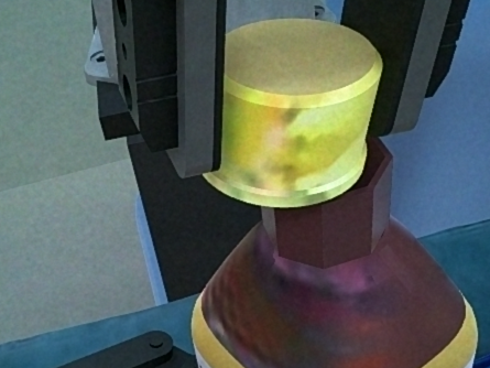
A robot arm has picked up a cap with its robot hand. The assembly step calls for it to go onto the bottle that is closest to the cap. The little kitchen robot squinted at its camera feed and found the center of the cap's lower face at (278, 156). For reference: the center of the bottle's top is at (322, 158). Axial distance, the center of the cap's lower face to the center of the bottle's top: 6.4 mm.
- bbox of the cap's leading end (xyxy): [195, 110, 363, 209]
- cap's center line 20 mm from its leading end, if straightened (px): (272, 71)
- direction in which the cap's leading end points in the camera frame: [0.03, 0.72, 0.70]
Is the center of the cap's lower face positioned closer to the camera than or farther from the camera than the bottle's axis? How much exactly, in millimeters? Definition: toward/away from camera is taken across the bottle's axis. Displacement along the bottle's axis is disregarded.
closer, 5.9 mm
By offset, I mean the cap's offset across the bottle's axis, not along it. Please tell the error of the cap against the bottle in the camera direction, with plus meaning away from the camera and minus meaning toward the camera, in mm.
-5.9 mm
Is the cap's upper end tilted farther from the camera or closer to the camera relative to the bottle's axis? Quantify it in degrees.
farther, 4 degrees
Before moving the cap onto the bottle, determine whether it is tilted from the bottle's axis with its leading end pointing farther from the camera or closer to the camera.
closer
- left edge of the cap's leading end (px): (195, 152)
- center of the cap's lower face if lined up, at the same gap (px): (322, 134)
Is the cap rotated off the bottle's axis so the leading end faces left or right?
left
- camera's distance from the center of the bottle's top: 16.1 cm
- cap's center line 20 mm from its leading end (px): (289, 67)
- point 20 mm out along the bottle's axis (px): (321, 77)
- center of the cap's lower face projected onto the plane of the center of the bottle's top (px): (280, 179)
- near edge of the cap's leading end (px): (280, 210)
